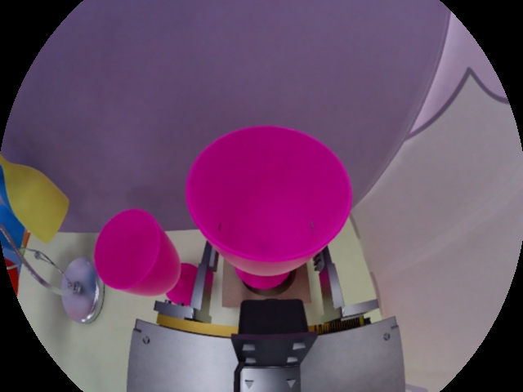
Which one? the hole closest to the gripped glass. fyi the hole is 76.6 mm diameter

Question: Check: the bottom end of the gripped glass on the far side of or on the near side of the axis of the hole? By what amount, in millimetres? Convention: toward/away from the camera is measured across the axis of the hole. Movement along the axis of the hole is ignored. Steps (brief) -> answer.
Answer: Bottom at (263, 260), hole at (267, 268)
Gap along the axis ≈ 11.5 mm
Pushed straight in, it lands at (262, 262)
Its miss has a component of 4.7 px to the far side
Scale that way ≈ 0.71 px/mm
Offset = 4.7 / 0.71 = 6.6 mm
Final answer: 6.6 mm to the far side
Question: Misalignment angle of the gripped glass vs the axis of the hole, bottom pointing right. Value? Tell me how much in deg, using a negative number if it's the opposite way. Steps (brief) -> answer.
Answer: Bottom at (263, 260)
50 mm back along its center line: (264, 249)
If it were straight, that would be at (265, 246)
The difference has a component of 0.2 px left
At about 0.97 px/mm, that's 0.2 / 0.97 = 0.2 mm
Its tail end leans asin(0.2 / 50) = 0° that way
Final answer: 0
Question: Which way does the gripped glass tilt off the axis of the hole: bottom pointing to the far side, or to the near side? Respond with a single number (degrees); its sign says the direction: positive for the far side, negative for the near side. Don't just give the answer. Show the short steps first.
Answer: If it were straight, the gripped glass would be seen about 17° from end-on
It's seen about 13° from end-on
Its tail end leans 17 - 13 = 4° to the near side, so its bottom points to the far side
Final answer: 4
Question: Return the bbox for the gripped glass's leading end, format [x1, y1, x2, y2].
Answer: [233, 233, 292, 289]
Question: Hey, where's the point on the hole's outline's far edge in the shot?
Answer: (272, 242)
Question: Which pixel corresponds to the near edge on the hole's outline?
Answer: (262, 296)
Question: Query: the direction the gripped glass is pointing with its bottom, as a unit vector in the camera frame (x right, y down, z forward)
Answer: [-0.01, 0.55, 0.84]
